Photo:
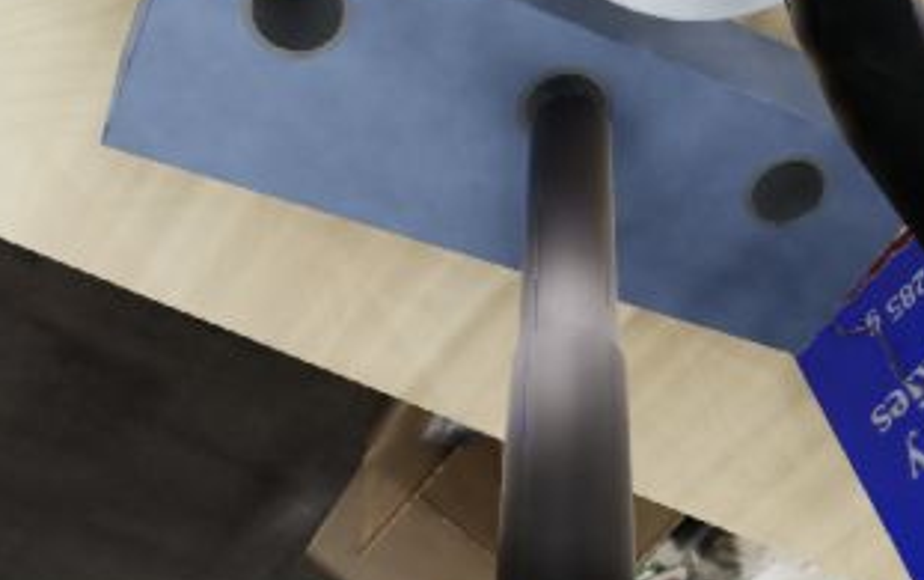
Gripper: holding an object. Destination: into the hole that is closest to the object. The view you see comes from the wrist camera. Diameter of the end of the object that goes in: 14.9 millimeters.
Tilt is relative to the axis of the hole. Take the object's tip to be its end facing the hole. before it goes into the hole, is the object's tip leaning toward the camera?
no

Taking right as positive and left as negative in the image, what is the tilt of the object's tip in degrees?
9°

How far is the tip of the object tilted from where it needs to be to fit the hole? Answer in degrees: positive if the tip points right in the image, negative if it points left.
+9°

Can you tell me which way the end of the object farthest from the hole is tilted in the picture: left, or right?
Left
